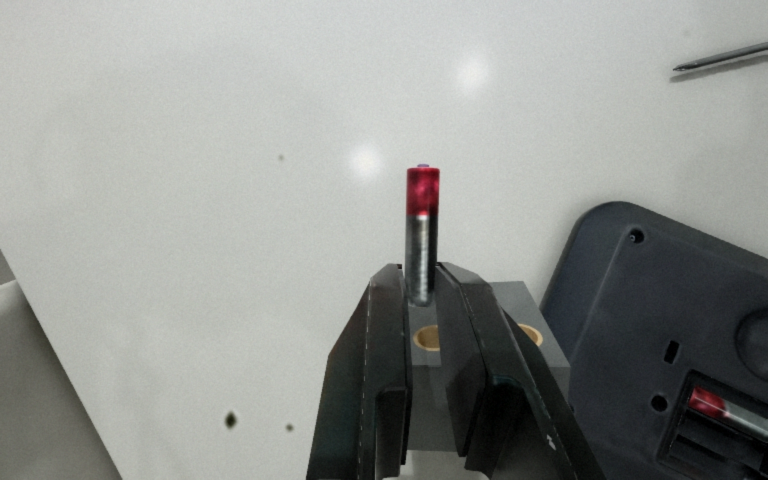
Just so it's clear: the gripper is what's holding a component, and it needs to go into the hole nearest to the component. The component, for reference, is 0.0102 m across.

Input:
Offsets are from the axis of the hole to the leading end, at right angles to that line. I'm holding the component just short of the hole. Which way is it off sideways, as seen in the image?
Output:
Left.

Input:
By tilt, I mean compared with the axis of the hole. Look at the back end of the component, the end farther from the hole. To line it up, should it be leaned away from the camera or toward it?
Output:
Toward it

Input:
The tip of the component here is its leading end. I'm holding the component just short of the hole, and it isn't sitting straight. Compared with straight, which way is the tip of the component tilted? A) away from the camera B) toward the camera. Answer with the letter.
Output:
B

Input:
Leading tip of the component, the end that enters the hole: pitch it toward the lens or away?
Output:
Away

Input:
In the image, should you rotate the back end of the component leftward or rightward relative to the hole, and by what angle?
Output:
Leftward, 6°

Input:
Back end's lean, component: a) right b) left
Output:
a

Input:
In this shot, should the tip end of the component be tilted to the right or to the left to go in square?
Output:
It should be tilted to the right.
